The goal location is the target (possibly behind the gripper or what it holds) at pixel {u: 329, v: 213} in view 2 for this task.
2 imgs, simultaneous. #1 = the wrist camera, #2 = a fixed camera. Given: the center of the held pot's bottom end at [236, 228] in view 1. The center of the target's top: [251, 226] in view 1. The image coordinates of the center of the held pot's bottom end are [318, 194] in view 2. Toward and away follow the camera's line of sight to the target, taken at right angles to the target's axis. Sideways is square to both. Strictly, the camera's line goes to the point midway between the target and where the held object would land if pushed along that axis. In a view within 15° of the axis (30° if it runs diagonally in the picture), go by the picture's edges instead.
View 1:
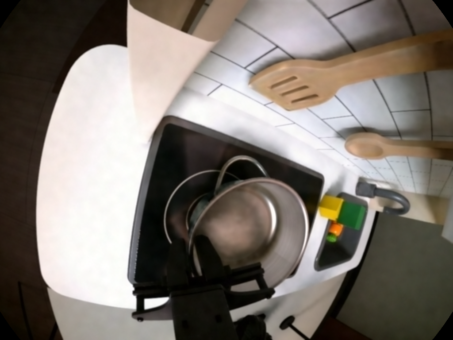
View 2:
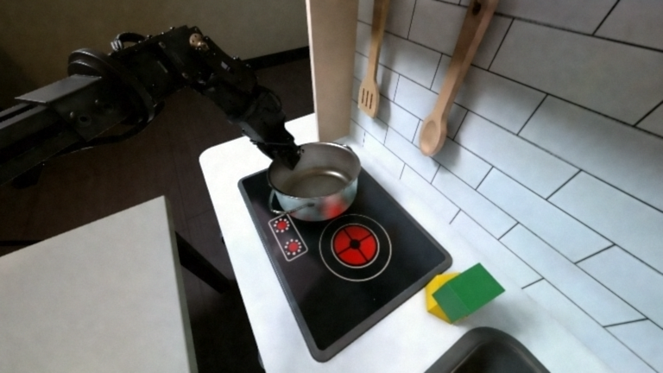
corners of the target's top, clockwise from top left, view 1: [165, 120], [323, 179], [294, 274], [133, 282]
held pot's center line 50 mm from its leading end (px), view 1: [257, 245]
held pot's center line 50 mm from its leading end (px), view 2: [313, 167]
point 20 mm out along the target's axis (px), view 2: [329, 205]
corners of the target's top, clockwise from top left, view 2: [240, 180], [334, 143], [448, 258], [319, 353]
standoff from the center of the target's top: 11.4 mm
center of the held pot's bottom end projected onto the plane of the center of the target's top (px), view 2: [318, 199]
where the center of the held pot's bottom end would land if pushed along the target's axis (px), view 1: [231, 224]
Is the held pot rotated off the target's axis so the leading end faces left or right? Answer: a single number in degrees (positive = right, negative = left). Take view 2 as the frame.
3
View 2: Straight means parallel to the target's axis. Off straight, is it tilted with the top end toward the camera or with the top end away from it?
Top away
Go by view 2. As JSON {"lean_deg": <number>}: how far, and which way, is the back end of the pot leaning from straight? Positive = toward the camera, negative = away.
{"lean_deg": -8}
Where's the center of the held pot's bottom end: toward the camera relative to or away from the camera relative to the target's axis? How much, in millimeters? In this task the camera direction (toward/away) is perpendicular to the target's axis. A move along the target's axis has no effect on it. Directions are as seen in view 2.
away, 26.4 mm
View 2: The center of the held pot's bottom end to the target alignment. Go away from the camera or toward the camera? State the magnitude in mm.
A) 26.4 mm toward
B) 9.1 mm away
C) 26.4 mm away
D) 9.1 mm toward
A
